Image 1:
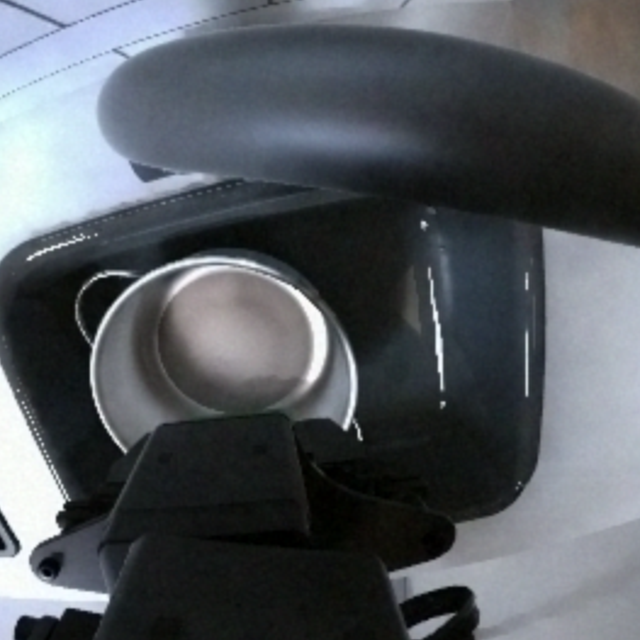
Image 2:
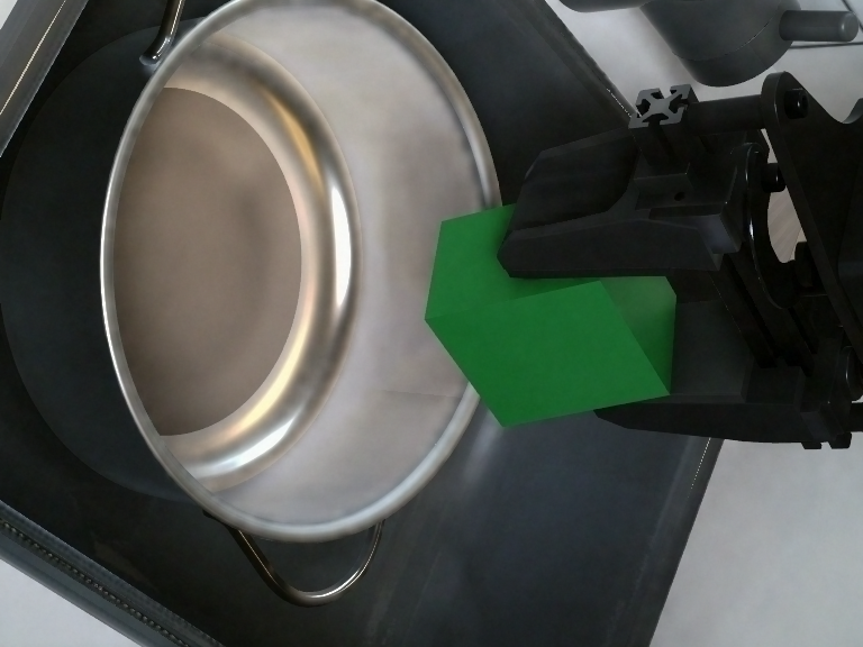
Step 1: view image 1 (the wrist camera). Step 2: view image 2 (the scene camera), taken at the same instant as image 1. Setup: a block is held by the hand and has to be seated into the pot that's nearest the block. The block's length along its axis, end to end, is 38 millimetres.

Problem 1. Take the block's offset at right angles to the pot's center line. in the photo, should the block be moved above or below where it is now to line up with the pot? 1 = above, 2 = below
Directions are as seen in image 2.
1
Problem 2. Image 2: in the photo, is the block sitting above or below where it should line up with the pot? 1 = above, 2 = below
2
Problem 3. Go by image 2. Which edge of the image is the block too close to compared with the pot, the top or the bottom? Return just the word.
bottom
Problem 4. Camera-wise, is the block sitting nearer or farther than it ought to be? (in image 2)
farther
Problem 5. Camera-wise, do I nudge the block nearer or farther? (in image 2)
nearer
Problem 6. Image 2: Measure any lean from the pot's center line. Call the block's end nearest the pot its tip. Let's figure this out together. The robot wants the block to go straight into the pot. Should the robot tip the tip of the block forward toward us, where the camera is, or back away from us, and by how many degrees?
Back away from us, 17.0 degrees.
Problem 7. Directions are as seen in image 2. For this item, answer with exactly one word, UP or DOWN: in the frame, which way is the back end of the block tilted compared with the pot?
UP
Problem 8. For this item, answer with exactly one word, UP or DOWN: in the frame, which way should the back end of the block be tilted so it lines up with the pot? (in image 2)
DOWN
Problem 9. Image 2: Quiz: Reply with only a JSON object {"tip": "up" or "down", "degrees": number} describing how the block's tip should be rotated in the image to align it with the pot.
{"tip": "up", "degrees": 13.3}
